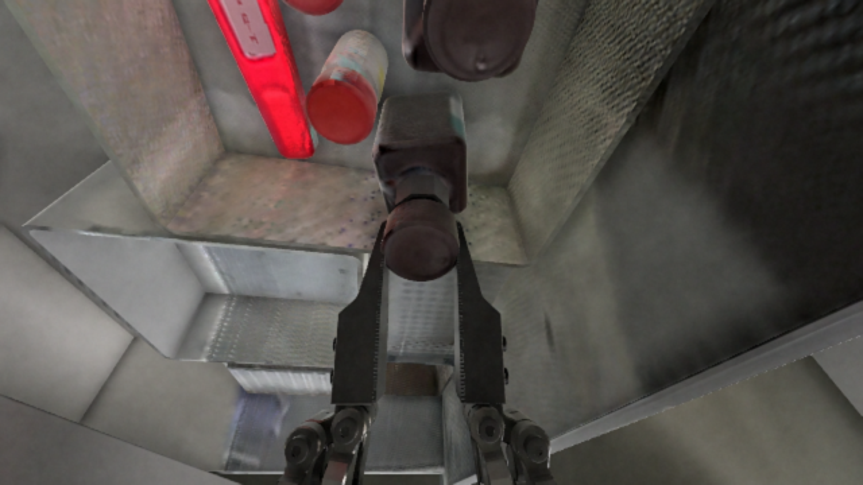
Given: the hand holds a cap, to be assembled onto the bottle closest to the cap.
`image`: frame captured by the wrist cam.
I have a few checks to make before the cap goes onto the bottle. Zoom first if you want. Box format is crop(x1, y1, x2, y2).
crop(360, 150, 500, 290)
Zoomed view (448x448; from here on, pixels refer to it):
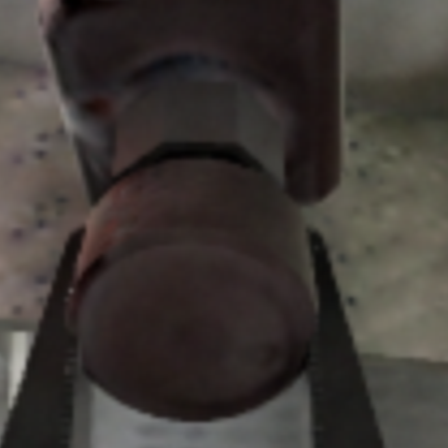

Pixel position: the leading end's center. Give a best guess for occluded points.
(198, 255)

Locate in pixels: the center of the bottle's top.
(197, 207)

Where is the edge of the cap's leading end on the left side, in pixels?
(82, 252)

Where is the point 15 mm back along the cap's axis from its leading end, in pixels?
(194, 338)

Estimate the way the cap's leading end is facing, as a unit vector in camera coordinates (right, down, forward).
[0.01, -0.62, 0.78]

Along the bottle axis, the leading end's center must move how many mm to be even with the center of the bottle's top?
8 mm

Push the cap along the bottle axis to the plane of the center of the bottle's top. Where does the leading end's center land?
(198, 208)

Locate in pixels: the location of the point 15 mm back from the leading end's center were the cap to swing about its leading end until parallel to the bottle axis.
(197, 354)

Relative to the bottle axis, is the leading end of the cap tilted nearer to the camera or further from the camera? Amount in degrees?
further, 10°

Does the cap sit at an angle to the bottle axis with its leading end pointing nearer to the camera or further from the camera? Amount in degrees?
further, 10°

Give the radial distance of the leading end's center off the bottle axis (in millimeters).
0 mm
